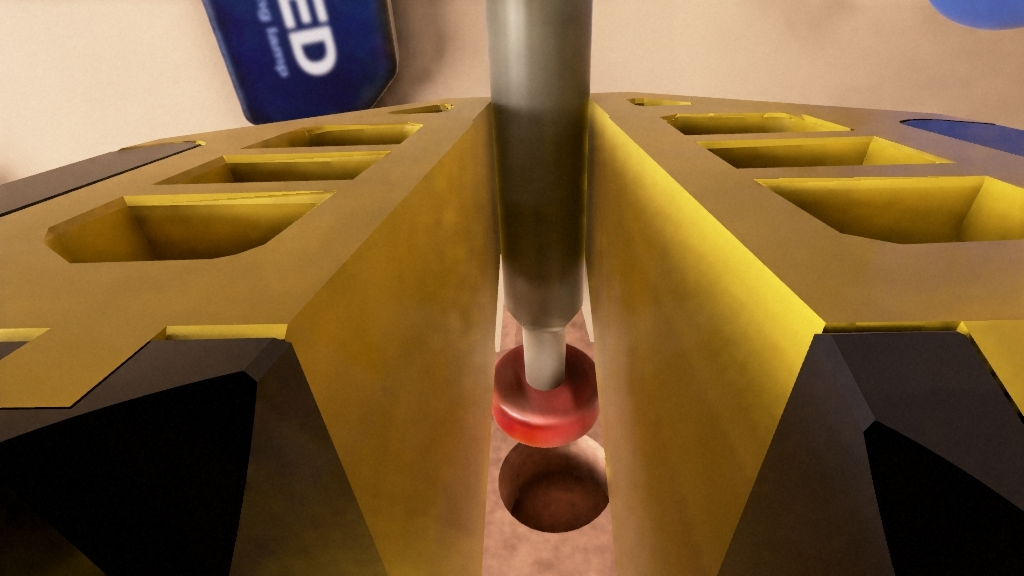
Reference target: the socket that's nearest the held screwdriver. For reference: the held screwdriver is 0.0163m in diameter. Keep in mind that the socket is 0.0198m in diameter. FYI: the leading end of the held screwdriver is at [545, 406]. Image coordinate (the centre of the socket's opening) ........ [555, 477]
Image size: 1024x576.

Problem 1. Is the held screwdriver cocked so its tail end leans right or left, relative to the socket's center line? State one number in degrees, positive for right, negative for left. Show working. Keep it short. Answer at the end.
Leading end at [545, 406]
50 mm back along its center line: [539, 81]
If it were straight, that would be at [500, 98]
The difference has a component of 42.1 px right
At about 9.86 px/mm, that's 42.1 / 9.86 = 4.3 mm
Its tail end leans asin(4.3 / 50) = 5° that way, so its leading end points left
Answer: 5
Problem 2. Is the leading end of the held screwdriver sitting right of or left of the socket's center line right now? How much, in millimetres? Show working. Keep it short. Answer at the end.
Leading end at [545, 406], socket at [555, 477]
Gap along the axis ≈ 19.7 mm
Pushed straight in, it lands at [556, 477]
Its miss has a component of 0.1 px right
Scale that way ≈ 5.87 px/mm
Offset = 0.1 / 5.87 = 0.0 mm
Answer: 0.0 mm
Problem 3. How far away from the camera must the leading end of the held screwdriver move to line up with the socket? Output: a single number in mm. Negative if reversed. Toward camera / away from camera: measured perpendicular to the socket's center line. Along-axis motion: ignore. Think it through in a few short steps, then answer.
Leading end at [545, 406], socket at [555, 477]
Gap along the axis ≈ 19.7 mm
Pushed straight in, it lands at [556, 477]
Its miss has a component of 0.3 px away from the camera
Scale that way ≈ 5.2 px/mm
Offset = 0.3 / 5.2 = 0.1 mm
Answer: -0.1
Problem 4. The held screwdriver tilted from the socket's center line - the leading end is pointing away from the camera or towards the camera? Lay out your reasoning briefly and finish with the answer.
If it were straight, the held screwdriver would be seen about 38° from end-on
It's seen about 41° from end-on
Its tail end leans 41 - 38 = 3° away from the camera, so its leading end points towards the camera
Answer: Towards
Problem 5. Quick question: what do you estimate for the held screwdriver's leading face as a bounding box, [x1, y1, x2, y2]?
[491, 367, 600, 450]
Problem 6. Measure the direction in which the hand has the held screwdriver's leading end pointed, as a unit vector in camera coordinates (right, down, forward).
[0.04, 0.78, 0.62]
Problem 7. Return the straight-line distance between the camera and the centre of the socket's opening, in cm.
11.7 cm
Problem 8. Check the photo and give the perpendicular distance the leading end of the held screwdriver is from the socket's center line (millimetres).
0.1 mm
